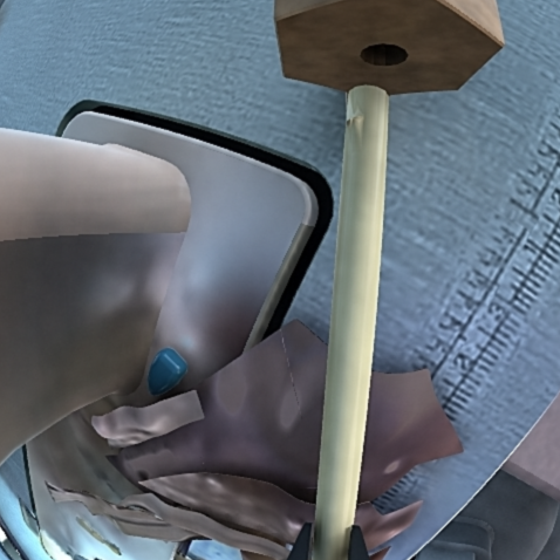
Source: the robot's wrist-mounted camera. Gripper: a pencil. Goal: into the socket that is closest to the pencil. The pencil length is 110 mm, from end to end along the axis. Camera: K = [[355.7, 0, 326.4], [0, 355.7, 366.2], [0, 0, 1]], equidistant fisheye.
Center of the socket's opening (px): [384, 55]
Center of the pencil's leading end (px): [368, 96]
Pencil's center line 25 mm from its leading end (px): [360, 216]
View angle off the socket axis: 58 degrees
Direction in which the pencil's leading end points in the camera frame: [0.08, -0.99, -0.15]
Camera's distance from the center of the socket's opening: 7.5 cm
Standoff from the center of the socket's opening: 9 mm
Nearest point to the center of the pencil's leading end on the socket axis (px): [385, 92]
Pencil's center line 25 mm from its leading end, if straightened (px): [370, 221]
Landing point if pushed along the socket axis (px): [366, 60]
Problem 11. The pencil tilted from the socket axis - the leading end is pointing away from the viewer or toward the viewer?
Away
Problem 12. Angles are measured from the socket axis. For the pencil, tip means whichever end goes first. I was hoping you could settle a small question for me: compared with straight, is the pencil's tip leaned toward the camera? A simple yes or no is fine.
No
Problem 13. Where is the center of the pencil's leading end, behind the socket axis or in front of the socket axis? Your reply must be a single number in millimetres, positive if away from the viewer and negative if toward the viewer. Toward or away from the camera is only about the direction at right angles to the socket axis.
+2
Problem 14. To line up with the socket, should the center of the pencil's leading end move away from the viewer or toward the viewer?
Toward
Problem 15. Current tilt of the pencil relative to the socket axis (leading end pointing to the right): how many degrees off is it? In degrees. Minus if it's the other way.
+3
